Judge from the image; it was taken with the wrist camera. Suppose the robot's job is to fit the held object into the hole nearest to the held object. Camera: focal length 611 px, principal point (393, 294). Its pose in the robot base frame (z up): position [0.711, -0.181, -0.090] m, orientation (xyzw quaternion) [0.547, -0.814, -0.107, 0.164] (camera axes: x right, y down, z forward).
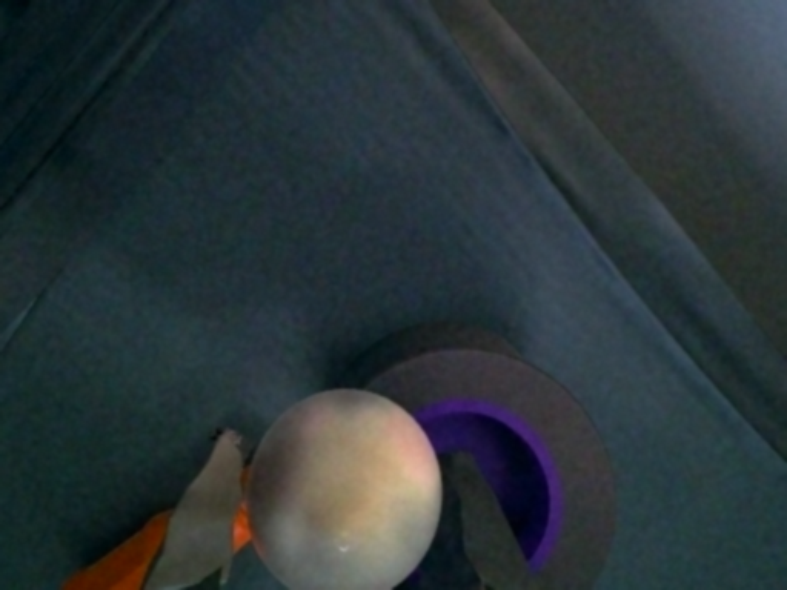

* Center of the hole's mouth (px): (464, 498)
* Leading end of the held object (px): (346, 485)
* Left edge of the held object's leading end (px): (249, 485)
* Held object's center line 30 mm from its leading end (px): (337, 530)
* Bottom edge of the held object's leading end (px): (345, 584)
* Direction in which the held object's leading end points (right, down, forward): [-0.03, 0.08, 1.00]
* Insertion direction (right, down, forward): [0.03, 0.10, 0.99]
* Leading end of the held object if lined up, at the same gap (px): (472, 521)
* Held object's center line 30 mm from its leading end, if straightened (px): (325, 526)
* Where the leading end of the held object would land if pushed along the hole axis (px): (355, 467)

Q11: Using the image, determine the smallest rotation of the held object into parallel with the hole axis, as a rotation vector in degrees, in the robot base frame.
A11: [-3, 3, 1]

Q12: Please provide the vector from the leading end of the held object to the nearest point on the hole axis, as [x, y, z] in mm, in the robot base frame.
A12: [-14.2, -21.0, 7.7]

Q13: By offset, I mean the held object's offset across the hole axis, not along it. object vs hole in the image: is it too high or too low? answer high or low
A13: high

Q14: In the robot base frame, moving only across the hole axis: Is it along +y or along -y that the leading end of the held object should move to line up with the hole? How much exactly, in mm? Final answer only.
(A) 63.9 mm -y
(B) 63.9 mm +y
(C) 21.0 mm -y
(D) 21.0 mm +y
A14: C
